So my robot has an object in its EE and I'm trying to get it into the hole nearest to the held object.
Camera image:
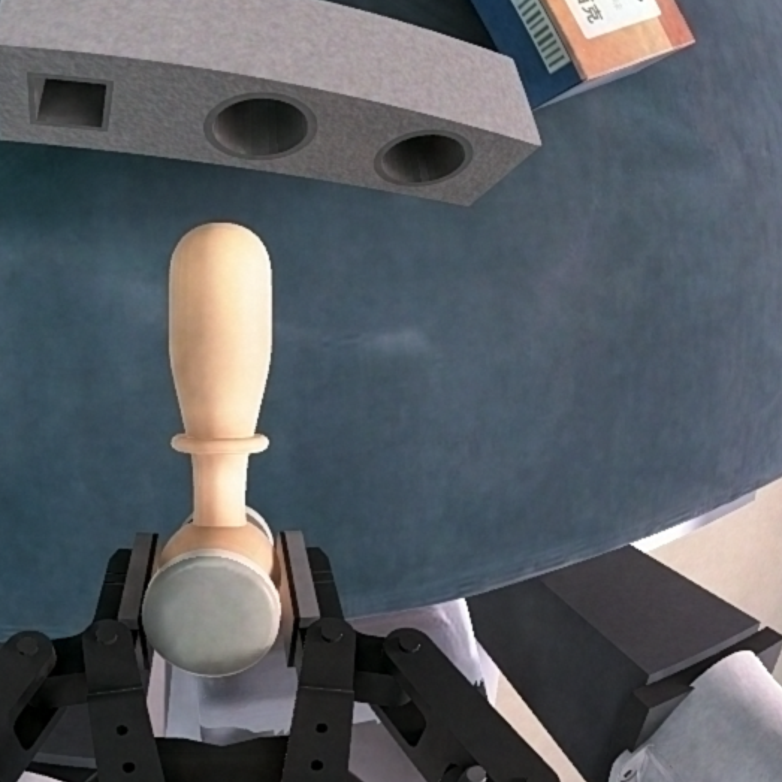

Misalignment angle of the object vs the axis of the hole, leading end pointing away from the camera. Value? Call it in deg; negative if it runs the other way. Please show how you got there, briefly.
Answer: If it were straight, the object would be seen about 63° from end-on
It's seen about 74° from end-on
Its tail end leans 74 - 63 = 11° further from the camera, so its leading end points nearer to the camera
=> -11

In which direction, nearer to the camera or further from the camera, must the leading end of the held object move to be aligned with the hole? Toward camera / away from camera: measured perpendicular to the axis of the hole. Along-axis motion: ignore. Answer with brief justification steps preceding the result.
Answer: Leading end at (220, 225), hole at (260, 128)
Gap along the axis ≈ 31.8 mm
Pushed straight in, it lands at (221, 140)
Its miss has a component of 10.9 px further from the camera
Scale that way ≈ 1.82 px/mm
Offset = 10.9 / 1.82 = 6.0 mm
=> nearer

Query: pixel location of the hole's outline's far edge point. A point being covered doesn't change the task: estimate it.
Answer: (259, 155)

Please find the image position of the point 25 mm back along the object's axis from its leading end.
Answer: (220, 308)

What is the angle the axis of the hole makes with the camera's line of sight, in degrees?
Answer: 53
